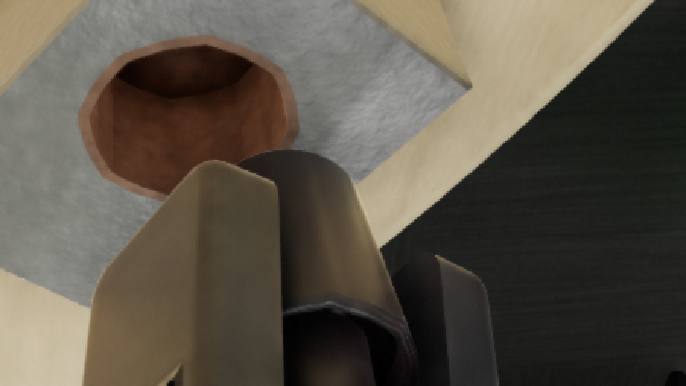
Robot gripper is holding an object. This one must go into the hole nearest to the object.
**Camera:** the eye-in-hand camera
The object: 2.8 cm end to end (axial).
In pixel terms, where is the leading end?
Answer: [281, 212]
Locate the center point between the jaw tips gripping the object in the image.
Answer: [287, 276]
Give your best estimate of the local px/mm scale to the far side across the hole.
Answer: 7.3
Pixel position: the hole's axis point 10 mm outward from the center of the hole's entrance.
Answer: [196, 191]
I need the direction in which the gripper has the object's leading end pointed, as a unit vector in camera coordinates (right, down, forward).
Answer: [-0.14, -0.55, 0.83]
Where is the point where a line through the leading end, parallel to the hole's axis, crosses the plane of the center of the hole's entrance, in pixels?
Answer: [268, 134]
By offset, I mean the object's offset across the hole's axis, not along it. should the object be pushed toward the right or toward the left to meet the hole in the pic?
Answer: toward the left
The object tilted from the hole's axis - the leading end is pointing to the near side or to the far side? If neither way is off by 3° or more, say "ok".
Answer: far side
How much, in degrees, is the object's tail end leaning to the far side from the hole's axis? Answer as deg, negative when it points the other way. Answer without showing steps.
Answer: -7
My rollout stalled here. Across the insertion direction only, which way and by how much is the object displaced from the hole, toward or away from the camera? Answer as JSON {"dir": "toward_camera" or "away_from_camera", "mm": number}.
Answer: {"dir": "away_from_camera", "mm": 3}
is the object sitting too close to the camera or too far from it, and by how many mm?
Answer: too far from the camera, 3 mm
